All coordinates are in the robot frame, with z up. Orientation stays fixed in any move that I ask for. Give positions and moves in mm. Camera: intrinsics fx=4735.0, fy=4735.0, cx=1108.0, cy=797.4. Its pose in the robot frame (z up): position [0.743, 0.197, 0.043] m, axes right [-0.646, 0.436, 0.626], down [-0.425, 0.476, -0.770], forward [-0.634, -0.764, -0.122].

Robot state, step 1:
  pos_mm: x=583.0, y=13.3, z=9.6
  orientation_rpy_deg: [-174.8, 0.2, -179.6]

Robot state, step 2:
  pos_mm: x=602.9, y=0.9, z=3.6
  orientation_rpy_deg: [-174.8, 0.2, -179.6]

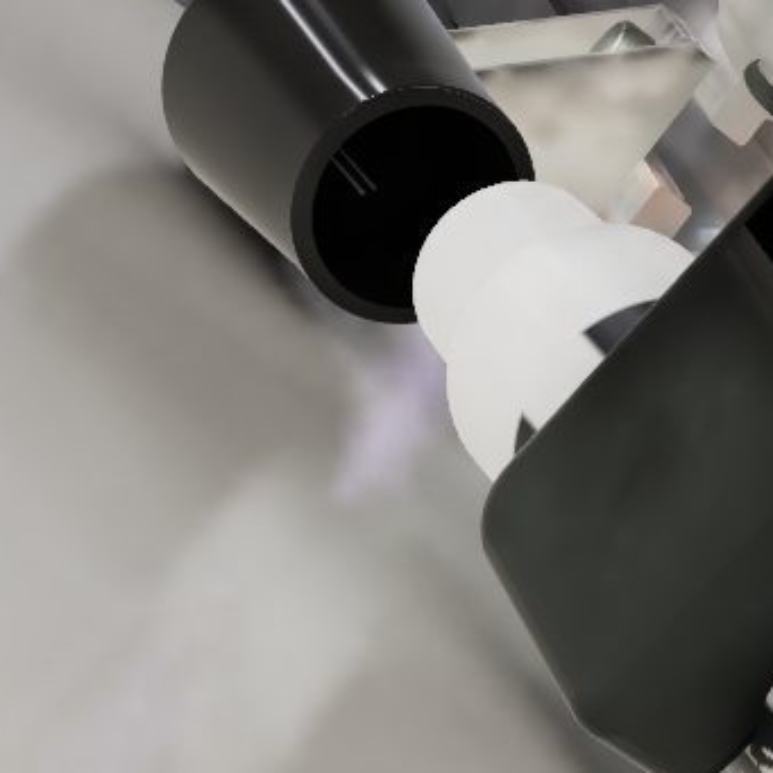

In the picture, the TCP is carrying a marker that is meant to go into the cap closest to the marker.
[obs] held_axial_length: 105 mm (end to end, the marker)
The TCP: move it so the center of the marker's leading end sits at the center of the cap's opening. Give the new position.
x=602.6, y=-13.6, z=1.9
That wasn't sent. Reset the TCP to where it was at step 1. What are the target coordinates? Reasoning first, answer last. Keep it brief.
Now at x=602.9, y=0.9, z=3.6
Move by x=-19.9, y=12.4, z=6.0
x: 602.9 - 19.9 = 583.0
y: 0.9 + 12.4 = 13.3
z: 3.6 + 6.0 = 9.6
Answer: x=583.0, y=13.3, z=9.6
